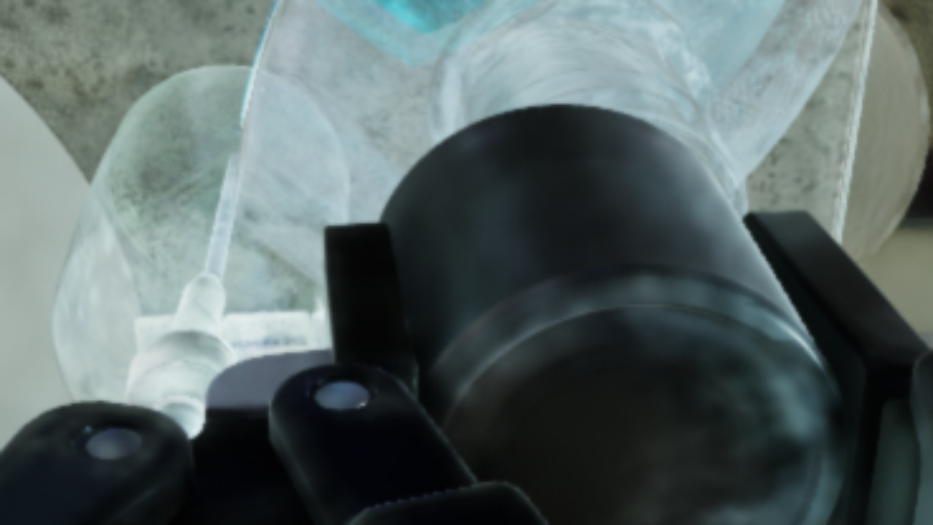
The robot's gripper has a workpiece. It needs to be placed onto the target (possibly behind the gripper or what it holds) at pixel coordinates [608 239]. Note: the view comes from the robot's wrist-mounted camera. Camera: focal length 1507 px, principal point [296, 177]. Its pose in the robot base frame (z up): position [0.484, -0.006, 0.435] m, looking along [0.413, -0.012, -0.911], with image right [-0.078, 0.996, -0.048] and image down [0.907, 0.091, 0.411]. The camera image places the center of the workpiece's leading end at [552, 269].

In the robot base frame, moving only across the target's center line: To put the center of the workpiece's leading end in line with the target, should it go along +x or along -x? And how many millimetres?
+x, 2 mm
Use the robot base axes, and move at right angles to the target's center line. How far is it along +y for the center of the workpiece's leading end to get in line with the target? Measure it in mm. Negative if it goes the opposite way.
9
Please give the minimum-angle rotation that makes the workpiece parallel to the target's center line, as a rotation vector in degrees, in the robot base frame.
[3, 2, 0]
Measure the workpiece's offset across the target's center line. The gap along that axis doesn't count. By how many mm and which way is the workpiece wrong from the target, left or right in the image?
7 mm left
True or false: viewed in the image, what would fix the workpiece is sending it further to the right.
True
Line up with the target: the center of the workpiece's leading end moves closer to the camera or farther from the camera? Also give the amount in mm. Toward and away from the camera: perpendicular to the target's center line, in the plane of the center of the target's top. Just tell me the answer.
Farther, 6 mm
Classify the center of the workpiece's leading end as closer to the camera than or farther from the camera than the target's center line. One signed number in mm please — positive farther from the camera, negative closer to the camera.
-6
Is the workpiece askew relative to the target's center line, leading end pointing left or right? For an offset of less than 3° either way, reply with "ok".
Left
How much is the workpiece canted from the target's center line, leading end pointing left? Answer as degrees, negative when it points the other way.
4
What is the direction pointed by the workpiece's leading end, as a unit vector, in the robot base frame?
[0.03, -0.06, -1.00]
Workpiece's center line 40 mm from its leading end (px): [625, 460]
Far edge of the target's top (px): [638, 354]
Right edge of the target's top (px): [747, 203]
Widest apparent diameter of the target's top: 281 px
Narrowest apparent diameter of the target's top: 241 px
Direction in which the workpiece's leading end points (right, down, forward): [-0.01, -0.38, 0.92]
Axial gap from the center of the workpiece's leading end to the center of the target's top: 15 mm
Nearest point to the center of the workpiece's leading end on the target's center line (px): [626, 295]
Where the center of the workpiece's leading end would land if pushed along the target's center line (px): [539, 214]
